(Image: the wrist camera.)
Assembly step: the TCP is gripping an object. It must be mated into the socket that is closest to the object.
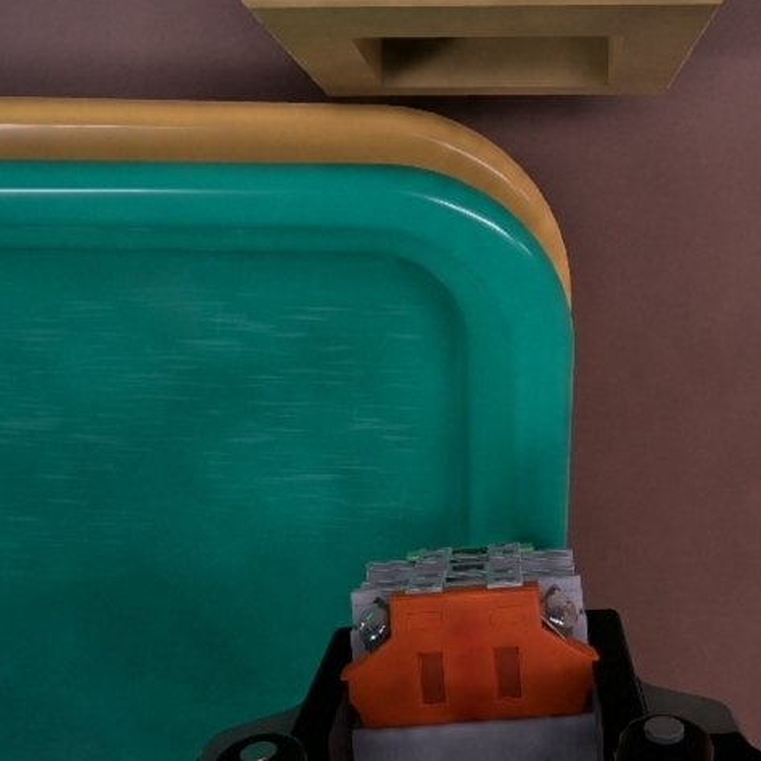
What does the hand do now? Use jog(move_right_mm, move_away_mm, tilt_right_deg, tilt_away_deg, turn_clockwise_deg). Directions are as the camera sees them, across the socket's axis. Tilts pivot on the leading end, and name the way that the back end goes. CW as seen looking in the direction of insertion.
jog(4.0, 1.8, -4, 1, -2)

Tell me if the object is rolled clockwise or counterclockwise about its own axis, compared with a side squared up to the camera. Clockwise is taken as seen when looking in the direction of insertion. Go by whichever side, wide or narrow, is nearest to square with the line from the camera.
Counterclockwise

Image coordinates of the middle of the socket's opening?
[491, 64]

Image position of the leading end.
[467, 563]

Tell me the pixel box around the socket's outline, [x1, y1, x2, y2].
[350, 35, 625, 87]

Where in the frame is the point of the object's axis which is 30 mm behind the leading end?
[480, 737]

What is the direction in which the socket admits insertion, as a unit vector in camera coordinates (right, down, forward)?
[0.00, -1.00, -0.07]

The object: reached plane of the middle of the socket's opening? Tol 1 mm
No

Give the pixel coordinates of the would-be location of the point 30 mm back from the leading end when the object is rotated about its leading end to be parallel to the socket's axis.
[467, 736]

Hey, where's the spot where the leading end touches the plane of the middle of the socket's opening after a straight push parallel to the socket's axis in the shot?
[466, 61]

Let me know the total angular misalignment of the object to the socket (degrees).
4.3°
